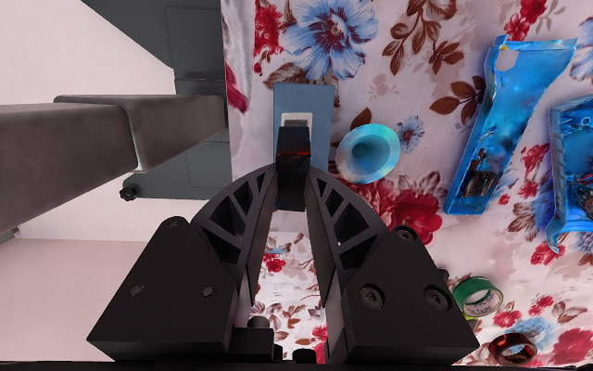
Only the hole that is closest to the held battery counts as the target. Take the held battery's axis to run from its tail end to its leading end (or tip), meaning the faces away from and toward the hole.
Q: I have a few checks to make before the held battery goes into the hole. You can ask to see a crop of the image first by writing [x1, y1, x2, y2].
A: [200, 70, 350, 220]
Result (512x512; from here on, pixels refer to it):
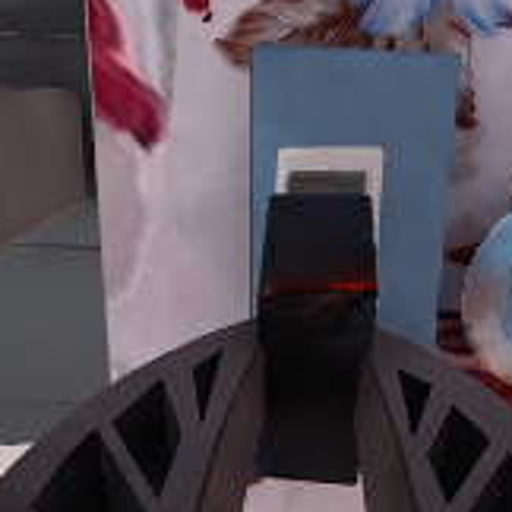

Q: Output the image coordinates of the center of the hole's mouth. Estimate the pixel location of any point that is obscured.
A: (321, 270)

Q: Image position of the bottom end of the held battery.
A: (311, 298)

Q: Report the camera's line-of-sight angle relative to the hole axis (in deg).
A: 13

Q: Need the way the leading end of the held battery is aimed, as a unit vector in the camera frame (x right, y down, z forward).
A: [0.00, -0.69, 0.72]

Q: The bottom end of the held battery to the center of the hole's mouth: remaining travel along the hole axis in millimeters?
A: Can't tell exactly from nearly end-on: probably 26 to 45 mm. A look from the side would help.

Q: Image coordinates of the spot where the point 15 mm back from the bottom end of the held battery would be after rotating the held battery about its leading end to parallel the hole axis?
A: (311, 322)

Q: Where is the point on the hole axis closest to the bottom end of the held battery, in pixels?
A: (324, 321)

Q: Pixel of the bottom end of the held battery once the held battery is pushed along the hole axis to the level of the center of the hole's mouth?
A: (311, 252)

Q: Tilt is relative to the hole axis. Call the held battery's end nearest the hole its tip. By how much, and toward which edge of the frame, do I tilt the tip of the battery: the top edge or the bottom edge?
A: 22° toward the bottom edge

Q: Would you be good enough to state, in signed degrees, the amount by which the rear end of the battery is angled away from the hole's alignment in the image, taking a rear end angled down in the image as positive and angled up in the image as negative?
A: +22°

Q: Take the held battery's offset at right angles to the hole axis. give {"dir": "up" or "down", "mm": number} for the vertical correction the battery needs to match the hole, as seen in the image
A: {"dir": "down", "mm": 4.3}

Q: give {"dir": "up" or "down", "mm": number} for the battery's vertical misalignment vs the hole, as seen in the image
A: {"dir": "up", "mm": 4.3}

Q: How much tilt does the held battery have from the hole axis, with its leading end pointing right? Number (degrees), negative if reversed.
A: 1
